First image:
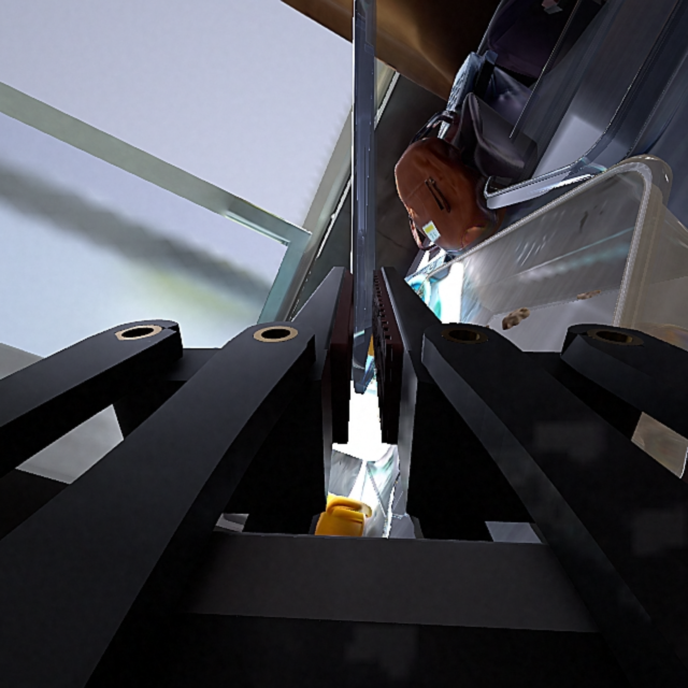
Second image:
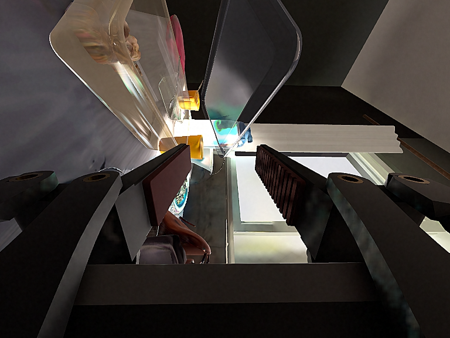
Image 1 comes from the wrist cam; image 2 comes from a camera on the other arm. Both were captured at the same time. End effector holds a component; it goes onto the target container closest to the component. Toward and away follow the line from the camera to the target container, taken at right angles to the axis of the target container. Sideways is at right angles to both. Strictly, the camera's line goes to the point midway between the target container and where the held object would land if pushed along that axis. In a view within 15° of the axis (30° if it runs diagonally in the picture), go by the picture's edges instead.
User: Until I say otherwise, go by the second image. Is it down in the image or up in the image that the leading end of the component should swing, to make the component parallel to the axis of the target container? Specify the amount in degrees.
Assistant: 0.2° down
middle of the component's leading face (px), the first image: (368, 264)
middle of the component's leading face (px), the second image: (224, 87)
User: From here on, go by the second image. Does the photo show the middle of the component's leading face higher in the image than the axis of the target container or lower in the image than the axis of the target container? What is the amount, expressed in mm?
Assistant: 3.3 mm higher
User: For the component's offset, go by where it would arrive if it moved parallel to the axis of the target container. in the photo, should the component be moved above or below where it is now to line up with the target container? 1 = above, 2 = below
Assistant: 2
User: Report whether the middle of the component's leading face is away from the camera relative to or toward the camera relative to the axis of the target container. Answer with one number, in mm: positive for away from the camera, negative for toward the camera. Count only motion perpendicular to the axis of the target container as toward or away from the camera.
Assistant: -18.5
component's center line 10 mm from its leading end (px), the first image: (354, 264)
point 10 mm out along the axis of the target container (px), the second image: (179, 88)
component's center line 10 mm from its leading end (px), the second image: (229, 88)
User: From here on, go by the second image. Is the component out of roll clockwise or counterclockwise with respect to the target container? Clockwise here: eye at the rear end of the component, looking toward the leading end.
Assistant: counterclockwise
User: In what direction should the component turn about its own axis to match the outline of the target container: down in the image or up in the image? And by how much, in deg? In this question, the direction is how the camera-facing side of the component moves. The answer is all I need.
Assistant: 2.7° up
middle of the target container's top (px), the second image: (174, 88)
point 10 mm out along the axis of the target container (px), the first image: (451, 328)
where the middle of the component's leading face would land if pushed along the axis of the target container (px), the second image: (170, 86)
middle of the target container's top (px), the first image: (461, 332)
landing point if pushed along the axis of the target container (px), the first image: (476, 316)
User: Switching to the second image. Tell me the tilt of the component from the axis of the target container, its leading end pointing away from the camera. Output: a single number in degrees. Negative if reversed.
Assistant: -26.2
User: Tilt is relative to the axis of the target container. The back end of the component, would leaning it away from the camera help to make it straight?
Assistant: No
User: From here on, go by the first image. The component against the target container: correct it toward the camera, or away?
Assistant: away
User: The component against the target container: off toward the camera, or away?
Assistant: toward the camera
